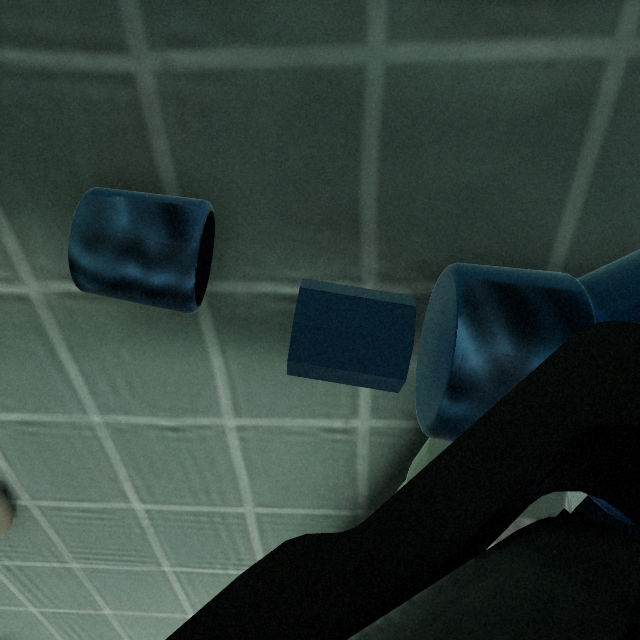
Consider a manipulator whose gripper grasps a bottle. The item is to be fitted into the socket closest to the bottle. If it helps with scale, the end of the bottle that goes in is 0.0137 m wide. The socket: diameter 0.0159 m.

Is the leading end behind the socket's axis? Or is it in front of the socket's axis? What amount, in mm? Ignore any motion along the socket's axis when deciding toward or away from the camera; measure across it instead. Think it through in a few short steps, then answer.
Leading end at [294, 326], socket at [205, 259]
Gap along the axis ≈ 16.1 mm
Pushed straight in, it lands at [186, 309]
Its miss has a component of 10.7 px toward the viewer
Scale that way ≈ 1.0 px/mm
Offset = 10.7 / 1.0 = 10.7 mm
Answer: 10.7 mm in front
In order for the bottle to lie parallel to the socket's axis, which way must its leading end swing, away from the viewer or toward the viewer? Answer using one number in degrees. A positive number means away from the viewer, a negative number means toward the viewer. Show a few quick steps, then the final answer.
If it were straight, the bottle would be seen about 92° from end-on
It's seen about 87° from end-on
Its rear end leans 92 - 87 = 5° toward the viewer, so its leading end points away from the viewer
Answer: -5
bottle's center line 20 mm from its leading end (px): [426, 346]
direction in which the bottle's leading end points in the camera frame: [-0.99, -0.16, 0.00]
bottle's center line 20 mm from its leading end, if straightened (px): [424, 346]
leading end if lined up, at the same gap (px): [300, 274]
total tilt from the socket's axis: 4°
